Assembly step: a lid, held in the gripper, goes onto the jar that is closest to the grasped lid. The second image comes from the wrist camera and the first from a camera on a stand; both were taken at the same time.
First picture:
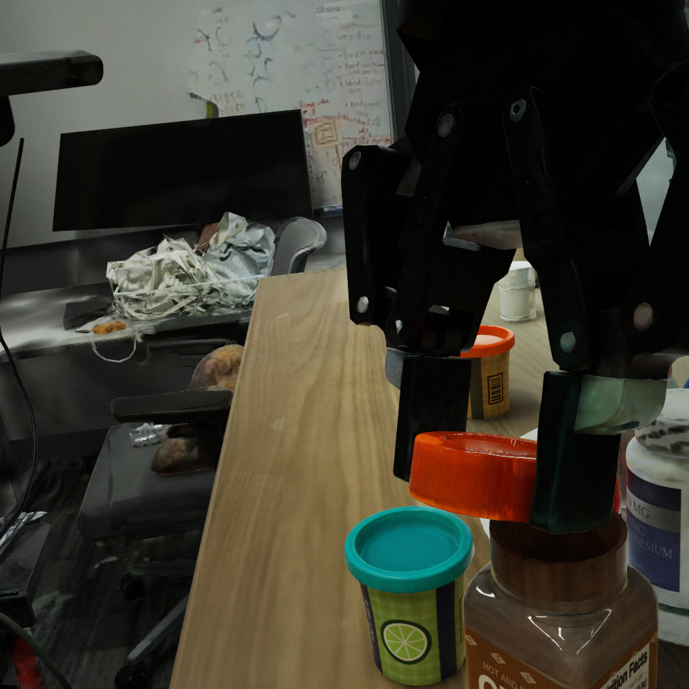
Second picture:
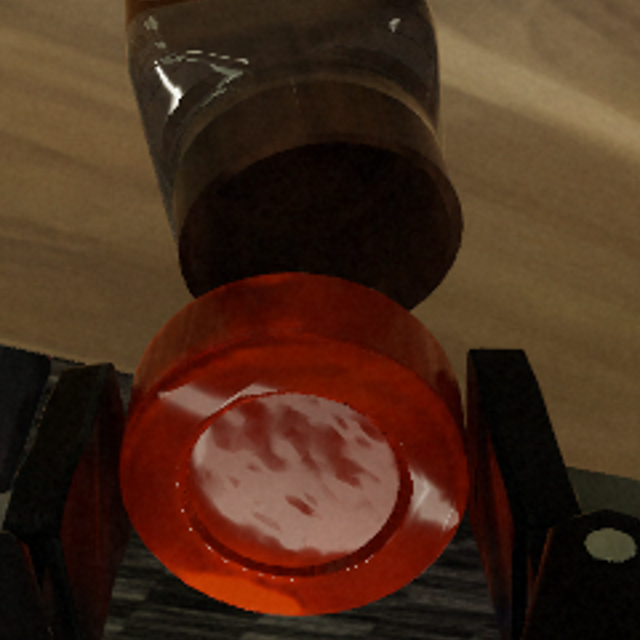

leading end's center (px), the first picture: (490, 500)
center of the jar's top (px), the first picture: (556, 525)
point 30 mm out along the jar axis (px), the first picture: (554, 427)
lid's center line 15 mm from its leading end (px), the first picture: (495, 444)
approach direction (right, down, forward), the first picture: [0.11, 0.94, 0.31]
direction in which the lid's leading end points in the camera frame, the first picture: [-0.09, 1.00, 0.02]
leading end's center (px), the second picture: (296, 421)
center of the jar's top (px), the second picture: (323, 246)
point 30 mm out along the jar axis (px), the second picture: (364, 429)
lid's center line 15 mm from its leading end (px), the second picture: (293, 488)
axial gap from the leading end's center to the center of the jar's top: 13.2 mm
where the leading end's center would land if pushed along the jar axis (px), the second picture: (283, 347)
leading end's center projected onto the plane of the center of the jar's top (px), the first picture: (492, 543)
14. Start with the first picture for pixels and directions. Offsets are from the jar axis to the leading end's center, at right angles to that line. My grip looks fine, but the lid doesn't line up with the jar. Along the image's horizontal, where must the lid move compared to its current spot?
To the right of it.
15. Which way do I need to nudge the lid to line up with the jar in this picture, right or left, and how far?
Right, 17.3 mm
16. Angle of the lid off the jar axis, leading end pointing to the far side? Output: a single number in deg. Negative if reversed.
-19
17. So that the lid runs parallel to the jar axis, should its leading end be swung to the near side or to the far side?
far side
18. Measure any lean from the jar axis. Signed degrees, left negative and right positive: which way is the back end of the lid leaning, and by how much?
+8°
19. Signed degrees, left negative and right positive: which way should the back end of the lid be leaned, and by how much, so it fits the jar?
-8°
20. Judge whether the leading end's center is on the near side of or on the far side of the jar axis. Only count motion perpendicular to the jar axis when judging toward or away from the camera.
near side
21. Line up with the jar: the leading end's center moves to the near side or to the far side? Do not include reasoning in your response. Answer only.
far side
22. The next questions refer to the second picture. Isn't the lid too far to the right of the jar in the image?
No
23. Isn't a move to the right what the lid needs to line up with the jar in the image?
Yes
